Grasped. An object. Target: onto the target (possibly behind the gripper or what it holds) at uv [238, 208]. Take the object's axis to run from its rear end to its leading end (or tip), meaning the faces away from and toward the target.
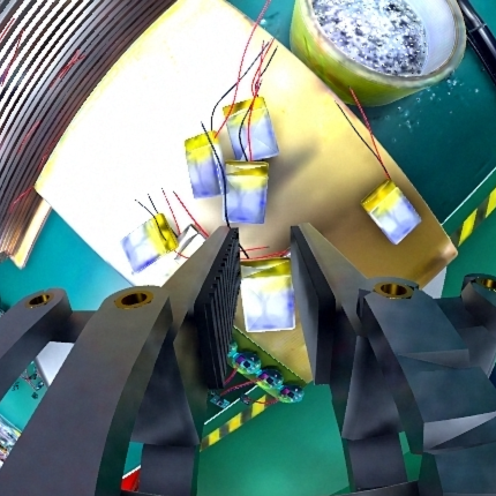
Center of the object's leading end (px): (234,232)
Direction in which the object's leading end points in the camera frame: [-0.05, -0.31, 0.95]
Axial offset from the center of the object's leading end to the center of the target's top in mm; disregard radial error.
Can't tell exactly from nearly end-on: about 22 to 37 mm. A side view would settle it.
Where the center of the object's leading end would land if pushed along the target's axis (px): (241,216)
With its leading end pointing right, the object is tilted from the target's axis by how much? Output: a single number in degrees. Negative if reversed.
0
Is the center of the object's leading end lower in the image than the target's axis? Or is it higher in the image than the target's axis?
Lower
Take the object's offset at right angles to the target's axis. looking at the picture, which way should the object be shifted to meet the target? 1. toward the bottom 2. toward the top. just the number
2
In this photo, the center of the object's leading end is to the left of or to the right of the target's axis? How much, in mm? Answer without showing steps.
Right, 1.3 mm
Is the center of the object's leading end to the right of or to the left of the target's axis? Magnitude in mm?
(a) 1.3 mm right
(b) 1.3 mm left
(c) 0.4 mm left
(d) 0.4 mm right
a
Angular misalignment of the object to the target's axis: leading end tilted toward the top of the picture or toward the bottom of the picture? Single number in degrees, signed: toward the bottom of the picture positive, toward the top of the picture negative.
4
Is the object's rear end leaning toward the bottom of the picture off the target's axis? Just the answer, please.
No
